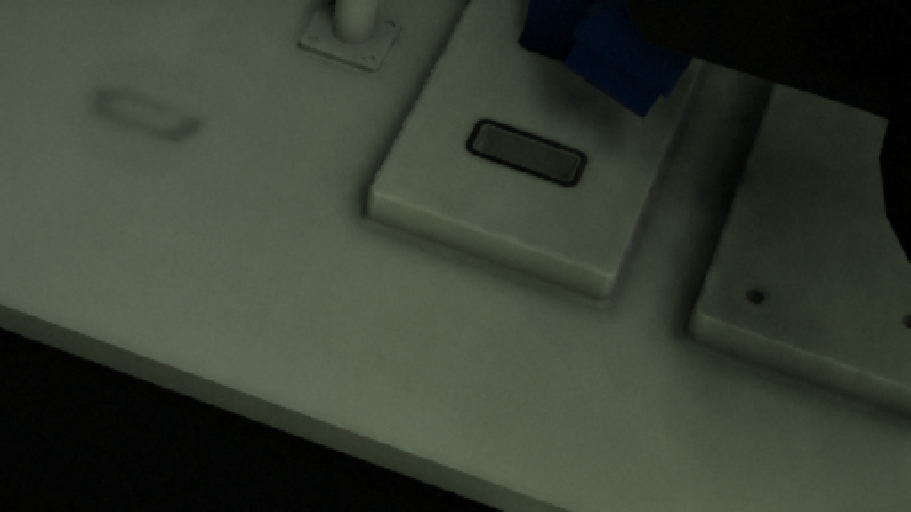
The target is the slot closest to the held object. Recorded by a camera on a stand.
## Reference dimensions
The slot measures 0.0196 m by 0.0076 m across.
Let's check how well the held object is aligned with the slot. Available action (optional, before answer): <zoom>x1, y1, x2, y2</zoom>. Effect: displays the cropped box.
<zoom>410, 0, 750, 340</zoom>
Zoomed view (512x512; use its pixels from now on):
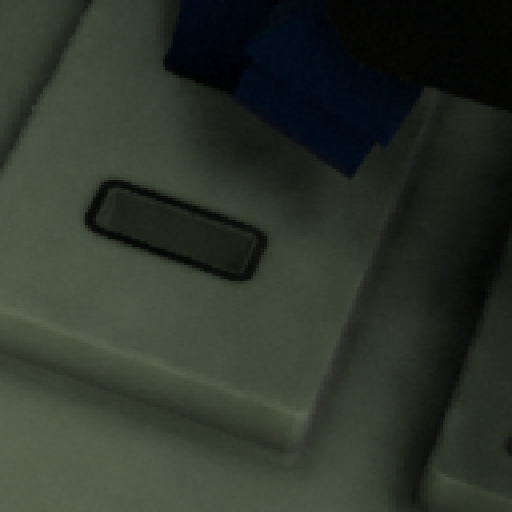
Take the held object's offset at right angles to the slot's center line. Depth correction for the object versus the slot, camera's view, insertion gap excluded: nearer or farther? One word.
farther
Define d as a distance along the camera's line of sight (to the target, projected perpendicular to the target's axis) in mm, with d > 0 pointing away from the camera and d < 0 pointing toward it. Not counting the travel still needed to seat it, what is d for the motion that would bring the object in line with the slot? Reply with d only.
2.4
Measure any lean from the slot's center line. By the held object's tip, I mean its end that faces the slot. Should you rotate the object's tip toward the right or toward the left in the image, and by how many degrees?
Toward the right, 12°
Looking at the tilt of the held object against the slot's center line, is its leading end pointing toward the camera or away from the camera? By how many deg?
away, 8°
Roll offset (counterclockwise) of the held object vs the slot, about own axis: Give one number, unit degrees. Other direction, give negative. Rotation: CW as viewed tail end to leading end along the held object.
-8
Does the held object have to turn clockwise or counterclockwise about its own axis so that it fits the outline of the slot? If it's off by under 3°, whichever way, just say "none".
counterclockwise
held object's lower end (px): [300, 122]
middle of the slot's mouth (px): [176, 230]
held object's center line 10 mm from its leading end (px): [332, 74]
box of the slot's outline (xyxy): [97, 188, 254, 272]
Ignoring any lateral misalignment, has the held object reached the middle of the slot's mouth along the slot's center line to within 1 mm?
no
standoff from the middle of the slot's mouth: 24.8 mm
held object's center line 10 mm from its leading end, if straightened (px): [318, 62]
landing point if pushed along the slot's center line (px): [260, 265]
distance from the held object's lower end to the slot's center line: 12.0 mm
